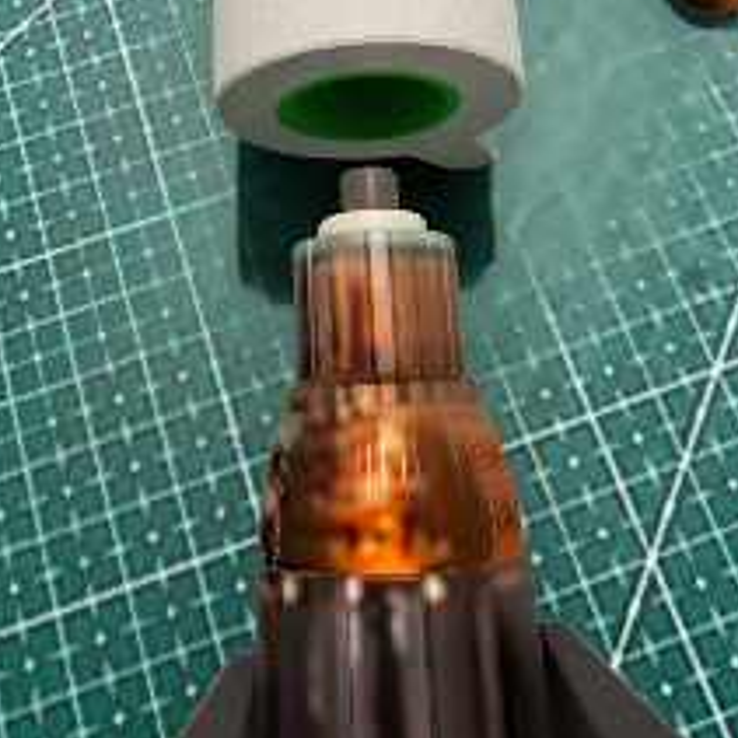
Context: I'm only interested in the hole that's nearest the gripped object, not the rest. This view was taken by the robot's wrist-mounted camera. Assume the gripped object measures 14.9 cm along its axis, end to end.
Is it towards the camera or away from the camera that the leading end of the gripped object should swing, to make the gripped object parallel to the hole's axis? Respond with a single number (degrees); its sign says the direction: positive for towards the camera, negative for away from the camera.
-2

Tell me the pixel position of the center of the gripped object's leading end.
[368, 173]

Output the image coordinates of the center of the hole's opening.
[369, 109]

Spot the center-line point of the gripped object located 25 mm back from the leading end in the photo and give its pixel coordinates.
[380, 384]

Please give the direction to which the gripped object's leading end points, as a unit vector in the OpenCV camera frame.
[-0.05, -0.96, 0.29]

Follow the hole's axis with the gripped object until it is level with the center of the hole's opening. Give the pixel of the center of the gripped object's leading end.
[364, 100]
